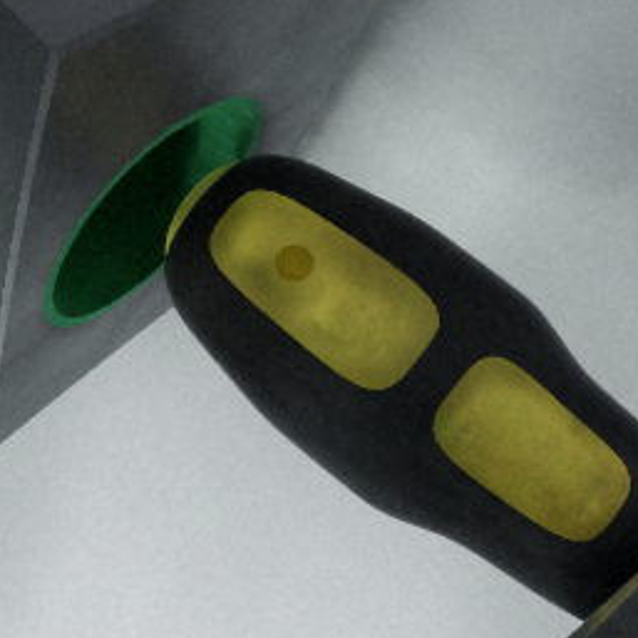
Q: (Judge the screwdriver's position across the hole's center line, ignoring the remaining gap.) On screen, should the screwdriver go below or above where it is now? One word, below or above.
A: below

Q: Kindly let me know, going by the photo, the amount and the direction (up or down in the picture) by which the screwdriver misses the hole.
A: Up, 3.6 mm

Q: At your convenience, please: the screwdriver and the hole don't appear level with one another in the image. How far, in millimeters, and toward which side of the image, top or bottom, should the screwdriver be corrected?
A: Toward the bottom, 3.6 mm

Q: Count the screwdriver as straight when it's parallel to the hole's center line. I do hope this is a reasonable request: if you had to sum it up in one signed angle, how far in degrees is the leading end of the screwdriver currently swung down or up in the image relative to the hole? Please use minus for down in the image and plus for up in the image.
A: -4.7°

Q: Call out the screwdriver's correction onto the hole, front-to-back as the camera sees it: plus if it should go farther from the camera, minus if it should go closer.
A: -4.9 mm
